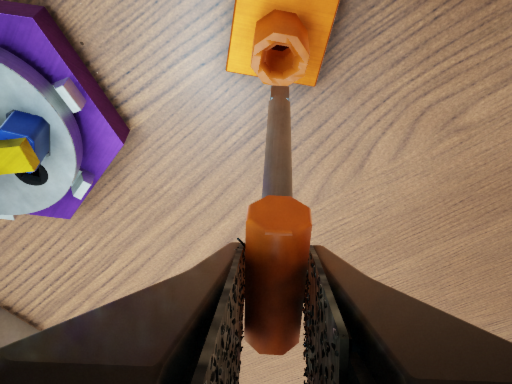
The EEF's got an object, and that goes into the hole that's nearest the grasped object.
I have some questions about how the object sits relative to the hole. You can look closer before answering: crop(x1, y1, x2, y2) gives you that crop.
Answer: crop(230, 20, 360, 150)
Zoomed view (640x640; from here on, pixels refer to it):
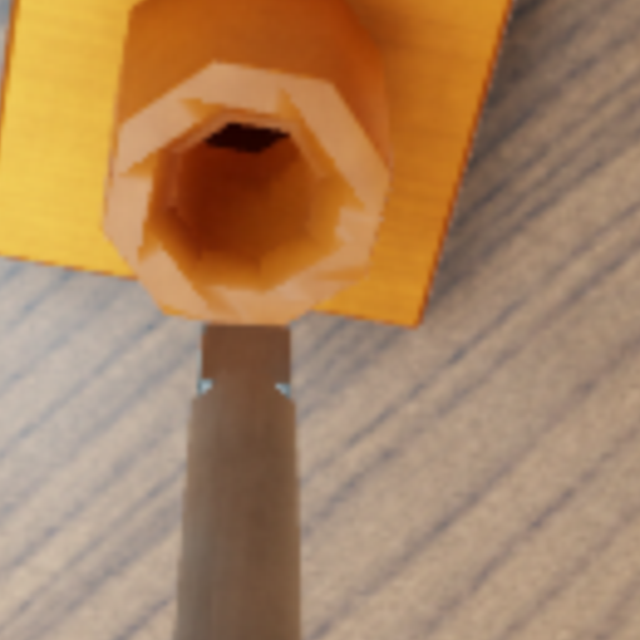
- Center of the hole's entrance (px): (245, 202)
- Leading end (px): (244, 354)
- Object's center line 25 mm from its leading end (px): (241, 469)
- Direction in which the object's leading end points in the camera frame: [0.05, -0.56, 0.83]
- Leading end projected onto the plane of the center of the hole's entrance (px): (244, 272)
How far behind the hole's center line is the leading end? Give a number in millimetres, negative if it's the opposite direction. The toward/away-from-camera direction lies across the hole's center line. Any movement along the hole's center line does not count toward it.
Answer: 7.2
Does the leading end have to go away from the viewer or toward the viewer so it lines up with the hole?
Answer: Toward
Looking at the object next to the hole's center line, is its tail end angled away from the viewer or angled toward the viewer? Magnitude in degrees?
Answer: Toward, 8°
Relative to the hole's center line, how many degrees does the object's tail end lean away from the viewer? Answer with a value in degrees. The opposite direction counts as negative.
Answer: -8
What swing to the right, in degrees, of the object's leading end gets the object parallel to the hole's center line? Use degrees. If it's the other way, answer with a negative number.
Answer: 0
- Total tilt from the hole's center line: 8°
